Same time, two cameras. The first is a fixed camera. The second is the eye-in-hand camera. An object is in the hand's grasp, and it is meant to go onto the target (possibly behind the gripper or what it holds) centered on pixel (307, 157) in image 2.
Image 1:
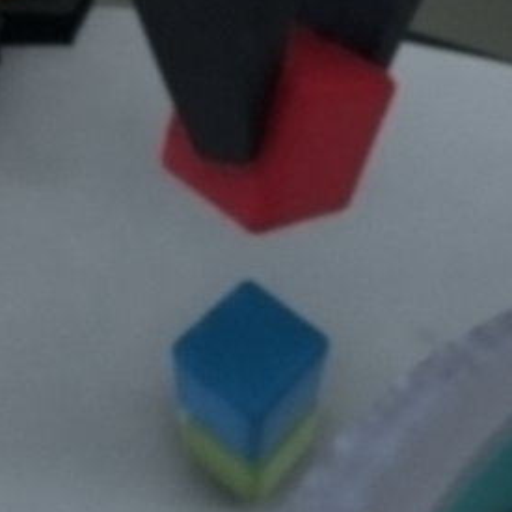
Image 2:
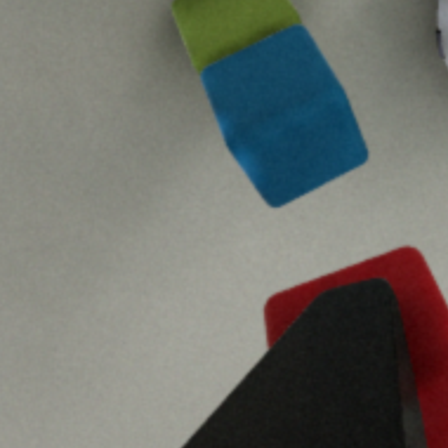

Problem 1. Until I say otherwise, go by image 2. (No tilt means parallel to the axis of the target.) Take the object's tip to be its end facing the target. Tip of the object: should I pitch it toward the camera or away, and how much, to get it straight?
Toward, 21°
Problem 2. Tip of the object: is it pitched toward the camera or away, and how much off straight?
Away, 21°
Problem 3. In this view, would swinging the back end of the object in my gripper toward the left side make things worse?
Yes
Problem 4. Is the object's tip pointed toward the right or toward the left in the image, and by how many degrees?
Toward the right, 5°
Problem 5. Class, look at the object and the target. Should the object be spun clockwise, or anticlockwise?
anticlockwise
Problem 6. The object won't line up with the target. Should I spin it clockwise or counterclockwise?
Spin it 6° counterclockwise.
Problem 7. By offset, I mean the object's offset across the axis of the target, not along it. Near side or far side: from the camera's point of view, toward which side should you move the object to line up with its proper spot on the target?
Far side
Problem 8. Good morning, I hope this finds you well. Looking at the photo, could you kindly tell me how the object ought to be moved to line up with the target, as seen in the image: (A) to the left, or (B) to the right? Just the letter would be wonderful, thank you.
B
